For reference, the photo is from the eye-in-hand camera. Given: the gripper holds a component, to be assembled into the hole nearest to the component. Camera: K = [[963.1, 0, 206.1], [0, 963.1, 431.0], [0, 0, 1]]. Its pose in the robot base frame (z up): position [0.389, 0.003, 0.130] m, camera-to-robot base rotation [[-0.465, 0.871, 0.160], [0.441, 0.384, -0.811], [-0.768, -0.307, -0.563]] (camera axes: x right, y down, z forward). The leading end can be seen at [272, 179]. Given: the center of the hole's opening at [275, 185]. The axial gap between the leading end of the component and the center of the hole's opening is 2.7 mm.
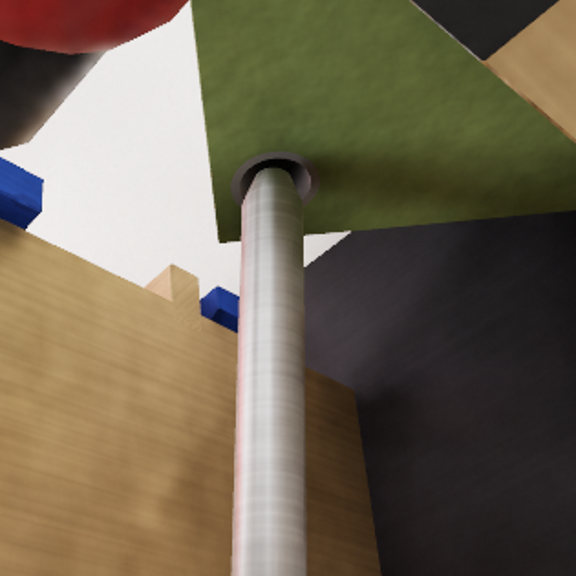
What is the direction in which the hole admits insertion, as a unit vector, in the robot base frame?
[-0.64, -0.77, 0.00]

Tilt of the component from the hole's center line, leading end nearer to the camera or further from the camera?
Nearer

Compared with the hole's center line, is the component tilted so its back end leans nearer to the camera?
No

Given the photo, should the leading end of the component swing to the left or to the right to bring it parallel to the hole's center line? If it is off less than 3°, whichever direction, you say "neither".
Left

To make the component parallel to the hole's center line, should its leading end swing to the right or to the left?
Left

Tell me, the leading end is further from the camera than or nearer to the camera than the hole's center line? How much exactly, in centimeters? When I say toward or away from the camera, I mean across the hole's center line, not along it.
0.4 cm nearer

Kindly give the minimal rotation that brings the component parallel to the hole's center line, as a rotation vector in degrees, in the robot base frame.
[-1, 1, 6]
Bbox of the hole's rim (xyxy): [239, 158, 310, 211]
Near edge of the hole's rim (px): [272, 158]
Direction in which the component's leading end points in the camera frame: [0.04, -0.88, 0.47]
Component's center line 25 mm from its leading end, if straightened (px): [288, 328]
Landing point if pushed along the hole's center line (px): [271, 164]
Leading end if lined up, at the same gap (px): [276, 199]
